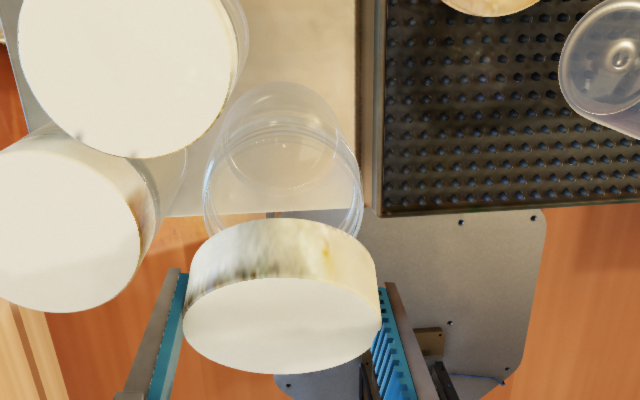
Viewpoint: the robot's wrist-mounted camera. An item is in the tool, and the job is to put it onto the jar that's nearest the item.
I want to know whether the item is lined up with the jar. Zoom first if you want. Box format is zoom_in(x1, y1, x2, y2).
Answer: zoom_in(110, 60, 450, 400)
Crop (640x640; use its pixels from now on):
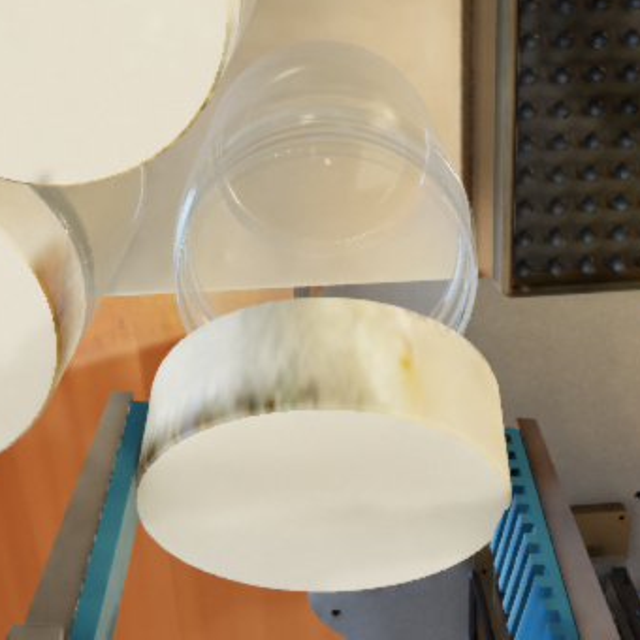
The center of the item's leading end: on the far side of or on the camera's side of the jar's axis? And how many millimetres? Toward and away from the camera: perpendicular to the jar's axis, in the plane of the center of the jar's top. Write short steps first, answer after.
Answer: Leading end at [327, 409], jar at [327, 290]
Gap along the axis ≈ 13.8 mm
Pushed straight on, it lands at [326, 370]
Its miss has a component of 80.3 px away from the camera
Scale that way ≈ 4.73 px/mm
Offset = 80.3 / 4.73 = 17.0 mm
Answer: far side, 17.0 mm
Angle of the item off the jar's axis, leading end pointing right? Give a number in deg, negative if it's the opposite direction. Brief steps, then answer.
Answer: Leading end at [327, 409]
20 mm back along its center line: [324, 511]
If it were straight, that would be at [329, 476]
The difference has a component of 5.4 px left
At about 6.24 px/mm, that's 5.4 / 6.24 = 0.9 mm
Its rear end leans asin(0.9 / 20) = 3° that way, so its leading end points right
Answer: 3
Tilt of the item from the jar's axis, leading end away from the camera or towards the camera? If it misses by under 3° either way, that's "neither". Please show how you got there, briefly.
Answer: If it were straight, the item would be seen about 32° from end-on
It's seen about 56° from end-on
Its rear end leans 56 - 32 = 24° away from the camera, so its leading end points towards the camera
Answer: towards
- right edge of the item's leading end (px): [497, 408]
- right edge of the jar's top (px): [477, 285]
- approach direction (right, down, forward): [-0.08, -0.39, 0.92]
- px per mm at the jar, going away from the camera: 4.9
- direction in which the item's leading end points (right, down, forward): [-0.03, -0.73, 0.68]
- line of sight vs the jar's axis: 25°
